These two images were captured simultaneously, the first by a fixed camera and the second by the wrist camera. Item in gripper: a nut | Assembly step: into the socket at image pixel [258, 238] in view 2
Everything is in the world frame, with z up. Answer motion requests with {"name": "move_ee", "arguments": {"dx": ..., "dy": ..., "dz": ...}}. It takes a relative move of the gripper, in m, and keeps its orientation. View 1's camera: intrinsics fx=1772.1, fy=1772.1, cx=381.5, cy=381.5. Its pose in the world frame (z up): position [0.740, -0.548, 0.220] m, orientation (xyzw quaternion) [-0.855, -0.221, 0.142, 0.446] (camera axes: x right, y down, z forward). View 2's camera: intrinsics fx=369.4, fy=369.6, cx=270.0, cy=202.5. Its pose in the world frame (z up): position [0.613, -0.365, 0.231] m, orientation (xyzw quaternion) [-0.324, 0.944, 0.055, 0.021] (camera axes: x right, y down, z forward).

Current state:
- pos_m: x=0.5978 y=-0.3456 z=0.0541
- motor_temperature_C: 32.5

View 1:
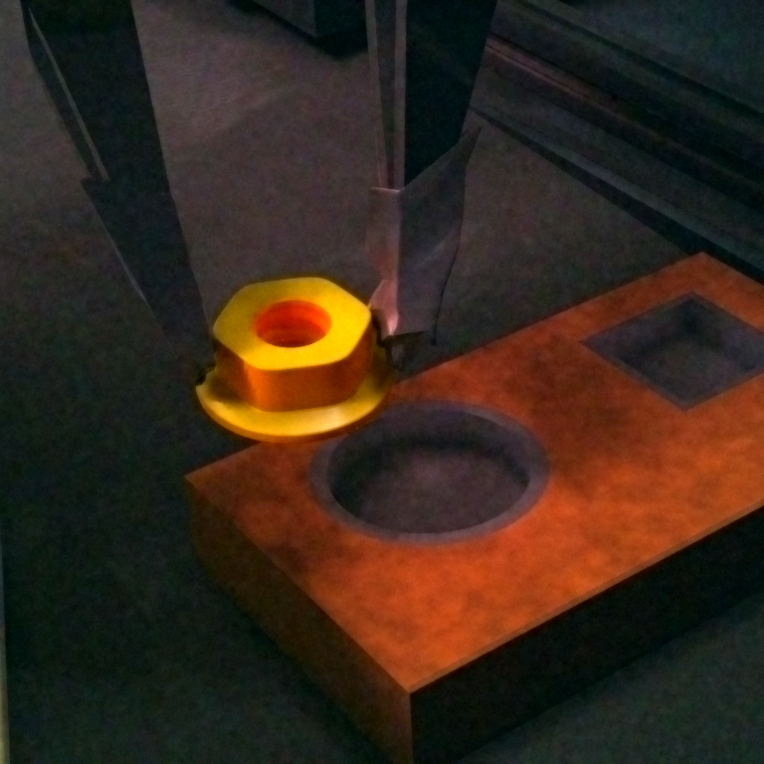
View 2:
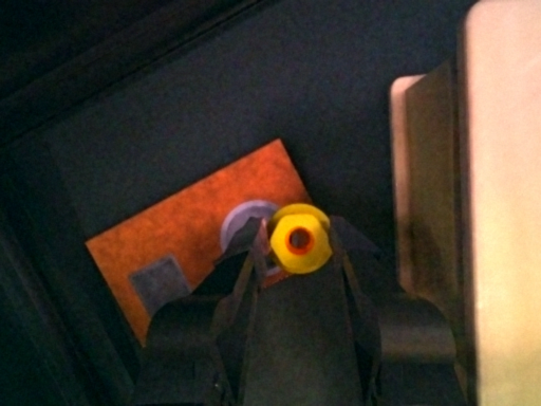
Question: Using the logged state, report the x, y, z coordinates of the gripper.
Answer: x=0.5978 y=-0.3456 z=0.0541
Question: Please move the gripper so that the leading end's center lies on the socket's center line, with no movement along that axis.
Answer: {"name": "move_ee", "arguments": {"dx": 0.0150, "dy": 0.0189, "dz": 0.0000}}
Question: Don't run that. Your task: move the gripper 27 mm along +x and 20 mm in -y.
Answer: {"name": "move_ee", "arguments": {"dx": 0.0270, "dy": -0.0200, "dz": 0.0000}}
